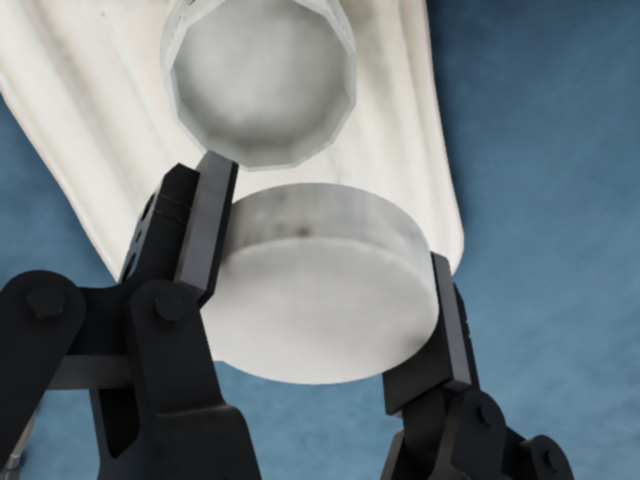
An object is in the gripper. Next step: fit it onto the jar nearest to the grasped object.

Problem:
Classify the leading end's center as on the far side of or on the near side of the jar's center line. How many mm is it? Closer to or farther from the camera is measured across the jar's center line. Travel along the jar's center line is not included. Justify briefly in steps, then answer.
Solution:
Leading end at x=313, y=266, jar at x=263, y=88
Gap along the axis ≈ 33.0 mm
Pushed straight on, it lands at x=298, y=192
Its miss has a component of 108.4 px to the far side
Scale that way ≈ 3.47 px/mm
Offset = 108.4 / 3.47 = 31.2 mm
Answer: Far side, 31.2 mm
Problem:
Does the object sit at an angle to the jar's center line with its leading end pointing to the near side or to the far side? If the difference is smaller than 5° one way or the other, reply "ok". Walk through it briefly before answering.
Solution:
If it were straight, the object would be seen about 39° from end-on
It's seen about 50° from end-on
Its back end leans 50 - 39 = 11° to the far side, so its leading end points to the near side
Answer: Near side
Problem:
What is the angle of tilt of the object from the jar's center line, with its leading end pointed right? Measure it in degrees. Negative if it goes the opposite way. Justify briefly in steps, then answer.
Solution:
Leading end at x=313, y=266
10 mm back along its center line: x=313, y=300
If it were straight, that would be at x=319, y=294
The difference has a component of 7.4 px left
At about 4.53 px/mm, that's 7.4 / 4.53 = 1.6 mm
Its back end leans asin(1.6 / 10) = 9° that way, so its leading end points right
Answer: 9
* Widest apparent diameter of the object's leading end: 233 px
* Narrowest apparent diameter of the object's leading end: 150 px
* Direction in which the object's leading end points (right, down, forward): [0.00, -0.74, 0.67]
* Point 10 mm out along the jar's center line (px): x=266, y=104
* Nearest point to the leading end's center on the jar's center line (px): x=274, y=151
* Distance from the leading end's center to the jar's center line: 31.5 mm
